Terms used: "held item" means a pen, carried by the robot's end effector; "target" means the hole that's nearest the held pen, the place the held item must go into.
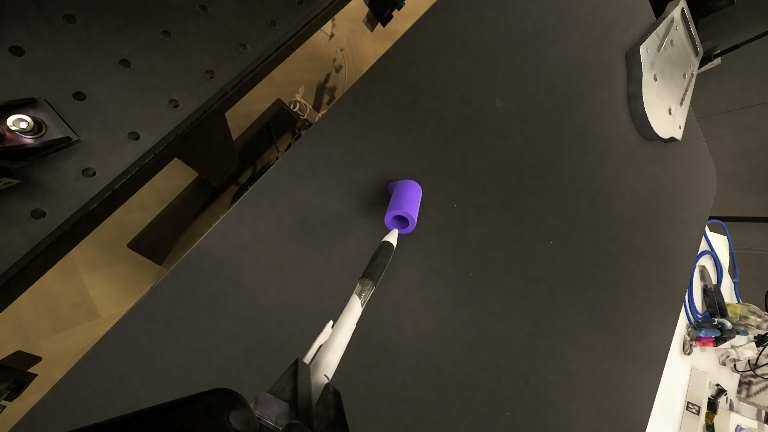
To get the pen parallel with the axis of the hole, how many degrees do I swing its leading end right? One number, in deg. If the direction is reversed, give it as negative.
-8

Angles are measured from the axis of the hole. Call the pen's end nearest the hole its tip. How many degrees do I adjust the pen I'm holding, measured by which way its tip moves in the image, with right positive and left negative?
-8°

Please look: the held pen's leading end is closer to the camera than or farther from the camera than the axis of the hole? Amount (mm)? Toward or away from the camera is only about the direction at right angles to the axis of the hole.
farther, 2.2 mm

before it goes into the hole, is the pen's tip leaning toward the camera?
no

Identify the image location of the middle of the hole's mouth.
(399, 222)

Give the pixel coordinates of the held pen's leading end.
(395, 230)

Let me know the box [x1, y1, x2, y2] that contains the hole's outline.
[390, 214, 409, 229]

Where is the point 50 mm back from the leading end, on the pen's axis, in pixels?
(369, 280)

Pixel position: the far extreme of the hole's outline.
(398, 228)

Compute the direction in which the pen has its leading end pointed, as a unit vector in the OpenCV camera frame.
[0.34, -0.53, 0.77]

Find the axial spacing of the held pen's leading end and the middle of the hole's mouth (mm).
7.3 mm

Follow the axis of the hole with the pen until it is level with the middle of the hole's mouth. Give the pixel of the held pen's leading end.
(397, 223)

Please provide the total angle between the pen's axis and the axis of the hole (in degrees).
9°
